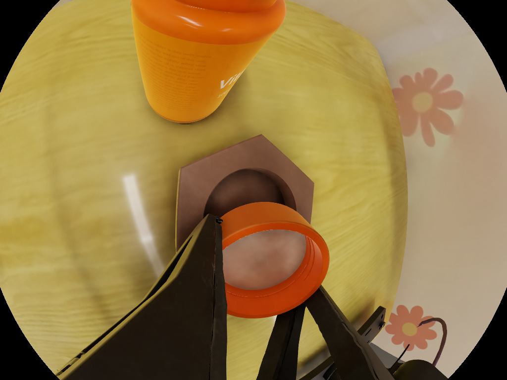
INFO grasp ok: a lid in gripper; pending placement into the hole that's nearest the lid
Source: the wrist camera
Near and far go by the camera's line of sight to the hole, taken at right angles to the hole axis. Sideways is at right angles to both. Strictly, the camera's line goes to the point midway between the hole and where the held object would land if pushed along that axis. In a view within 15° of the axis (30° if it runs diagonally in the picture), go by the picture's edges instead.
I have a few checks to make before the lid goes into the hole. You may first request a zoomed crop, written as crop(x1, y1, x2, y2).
crop(150, 90, 410, 350)
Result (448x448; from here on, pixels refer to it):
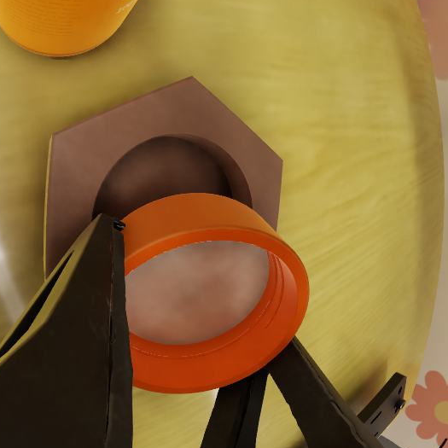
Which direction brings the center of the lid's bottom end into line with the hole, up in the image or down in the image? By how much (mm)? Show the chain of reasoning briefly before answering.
Leading end at (188, 280), hole at (180, 223)
Gap along the axis ≈ 10.5 mm
Pushed straight in, it lands at (172, 268)
Its miss has a component of 43.4 px down in the image
Scale that way ≈ 3.49 px/mm
Offset = 43.4 / 3.49 = 12.4 mm
=> Up, 12.4 mm
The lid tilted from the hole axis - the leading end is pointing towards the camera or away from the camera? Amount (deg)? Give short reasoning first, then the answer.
Leading end at (188, 280)
10 mm back along its center line: (196, 304)
If it were straight, that would be at (206, 294)
The difference has a component of 2.1 px towards the camera
At about 3.42 px/mm, that's 2.1 / 3.42 = 0.6 mm
Its back end leans asin(0.6 / 10) = 3° that way, so its leading end points away from the camera
=> Away, 3°
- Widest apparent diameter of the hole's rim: 175 px
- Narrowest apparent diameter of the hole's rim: 158 px
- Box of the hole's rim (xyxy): [91, 133, 252, 305]
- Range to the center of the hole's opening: 9.2 cm
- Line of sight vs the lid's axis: 38°
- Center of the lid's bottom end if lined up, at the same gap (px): (198, 230)
